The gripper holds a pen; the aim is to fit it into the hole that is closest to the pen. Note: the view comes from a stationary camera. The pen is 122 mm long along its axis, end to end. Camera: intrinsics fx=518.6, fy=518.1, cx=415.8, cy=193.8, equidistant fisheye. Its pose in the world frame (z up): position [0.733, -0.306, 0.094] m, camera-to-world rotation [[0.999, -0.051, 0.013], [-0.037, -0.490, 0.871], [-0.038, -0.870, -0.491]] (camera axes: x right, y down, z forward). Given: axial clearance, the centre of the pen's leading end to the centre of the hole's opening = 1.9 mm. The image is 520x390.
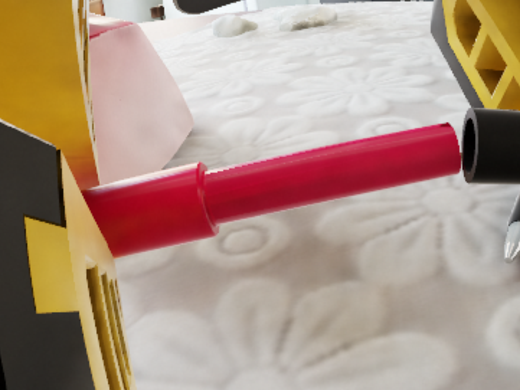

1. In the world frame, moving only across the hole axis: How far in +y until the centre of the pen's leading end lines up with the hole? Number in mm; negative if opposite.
-1.7
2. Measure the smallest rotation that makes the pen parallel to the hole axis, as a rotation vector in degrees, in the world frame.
[-2, 10, -8]
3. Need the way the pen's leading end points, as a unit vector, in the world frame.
[0.98, 0.21, 0.06]
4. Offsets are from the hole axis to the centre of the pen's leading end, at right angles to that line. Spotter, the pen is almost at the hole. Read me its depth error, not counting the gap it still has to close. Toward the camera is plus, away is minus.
-2.1 mm
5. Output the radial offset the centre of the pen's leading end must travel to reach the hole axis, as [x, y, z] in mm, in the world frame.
[0.3, -1.7, 1.3]
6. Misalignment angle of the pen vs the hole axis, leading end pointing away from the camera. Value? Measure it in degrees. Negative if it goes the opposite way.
+4
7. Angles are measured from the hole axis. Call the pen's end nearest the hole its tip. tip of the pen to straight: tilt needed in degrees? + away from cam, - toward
-4°
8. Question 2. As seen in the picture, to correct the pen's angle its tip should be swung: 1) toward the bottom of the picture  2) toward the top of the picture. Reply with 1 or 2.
1
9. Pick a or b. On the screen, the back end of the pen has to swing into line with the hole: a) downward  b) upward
b
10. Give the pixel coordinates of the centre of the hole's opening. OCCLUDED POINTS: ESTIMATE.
(468, 145)
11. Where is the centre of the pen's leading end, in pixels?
(452, 148)
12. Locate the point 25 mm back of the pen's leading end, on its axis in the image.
(278, 184)
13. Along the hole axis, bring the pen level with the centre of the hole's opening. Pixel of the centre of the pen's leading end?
(465, 148)
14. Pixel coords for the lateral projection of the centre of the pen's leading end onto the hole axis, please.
(455, 145)
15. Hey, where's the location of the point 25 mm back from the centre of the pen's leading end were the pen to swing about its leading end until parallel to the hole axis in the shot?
(275, 144)
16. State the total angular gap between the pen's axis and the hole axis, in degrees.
13
